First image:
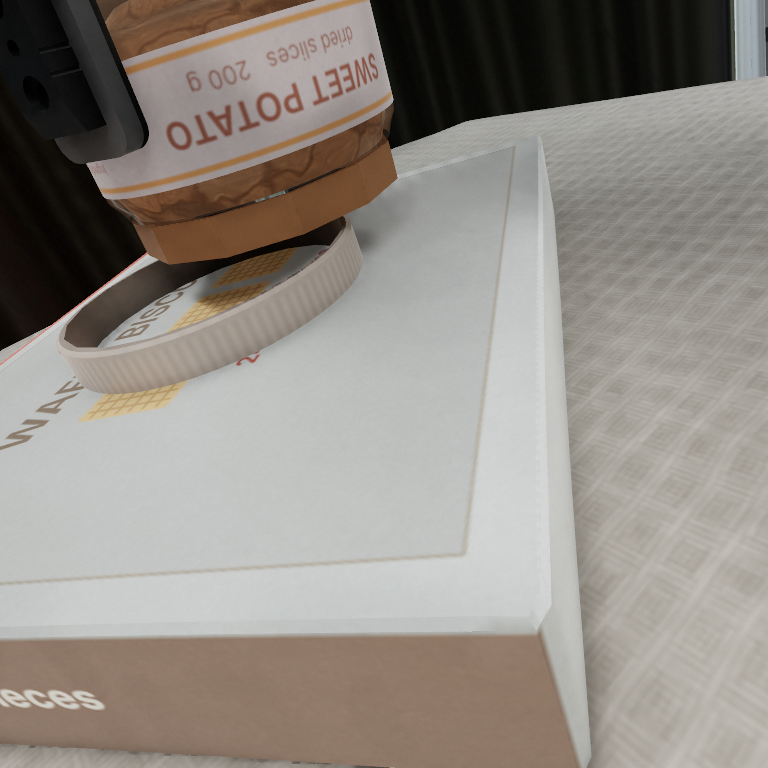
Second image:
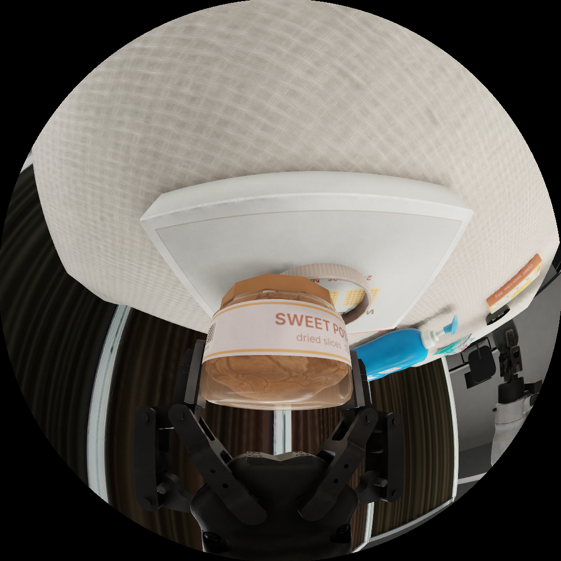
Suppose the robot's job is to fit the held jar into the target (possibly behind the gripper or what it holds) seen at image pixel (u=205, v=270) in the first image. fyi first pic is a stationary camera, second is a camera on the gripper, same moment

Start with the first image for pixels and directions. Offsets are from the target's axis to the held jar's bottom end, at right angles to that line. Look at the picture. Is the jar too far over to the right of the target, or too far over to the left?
right
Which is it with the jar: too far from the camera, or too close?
Too far from the camera, 18 mm.
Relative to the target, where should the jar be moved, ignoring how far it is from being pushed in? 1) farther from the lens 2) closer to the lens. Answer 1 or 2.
2
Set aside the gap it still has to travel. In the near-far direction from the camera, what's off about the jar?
It's too far from the camera.
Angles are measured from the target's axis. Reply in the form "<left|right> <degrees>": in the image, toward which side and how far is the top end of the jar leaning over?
right 2.1
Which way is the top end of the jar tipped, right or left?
It's tipped right.
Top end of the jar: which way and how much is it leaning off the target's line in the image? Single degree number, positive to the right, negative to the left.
2.1°
